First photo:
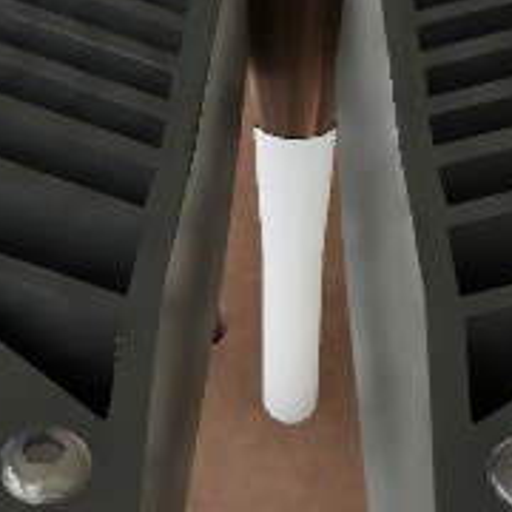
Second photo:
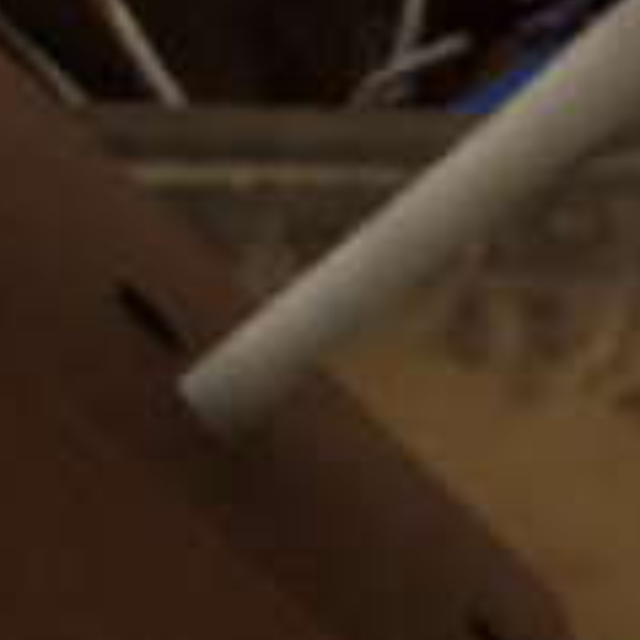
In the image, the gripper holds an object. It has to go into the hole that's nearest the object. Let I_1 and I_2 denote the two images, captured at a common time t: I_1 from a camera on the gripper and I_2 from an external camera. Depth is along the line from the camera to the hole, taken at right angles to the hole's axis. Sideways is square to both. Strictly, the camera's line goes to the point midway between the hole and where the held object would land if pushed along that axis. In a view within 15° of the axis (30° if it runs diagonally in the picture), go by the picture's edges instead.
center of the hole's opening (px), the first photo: (194, 320)
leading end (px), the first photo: (290, 400)
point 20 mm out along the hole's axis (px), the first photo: (181, 220)
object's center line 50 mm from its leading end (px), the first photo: (295, 35)
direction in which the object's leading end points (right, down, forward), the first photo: [0.02, 0.64, 0.77]
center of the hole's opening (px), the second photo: (150, 319)
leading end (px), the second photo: (202, 411)
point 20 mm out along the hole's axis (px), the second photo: (369, 109)
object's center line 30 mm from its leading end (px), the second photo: (576, 99)
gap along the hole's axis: 0.1 cm
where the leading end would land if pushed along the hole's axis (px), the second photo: (190, 422)
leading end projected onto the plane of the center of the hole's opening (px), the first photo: (290, 404)
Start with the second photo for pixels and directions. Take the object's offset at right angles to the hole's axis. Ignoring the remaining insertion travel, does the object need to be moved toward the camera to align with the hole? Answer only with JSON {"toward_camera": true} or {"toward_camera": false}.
{"toward_camera": false}
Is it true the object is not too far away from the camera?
Yes
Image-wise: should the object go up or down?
Up
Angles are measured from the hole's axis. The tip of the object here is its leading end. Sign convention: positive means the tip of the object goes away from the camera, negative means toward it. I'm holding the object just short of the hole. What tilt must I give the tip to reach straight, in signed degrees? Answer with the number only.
7
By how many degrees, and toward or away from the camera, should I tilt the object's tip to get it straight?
7 degrees, away from the camera.
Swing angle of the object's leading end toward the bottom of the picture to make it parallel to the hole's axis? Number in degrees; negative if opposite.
+3
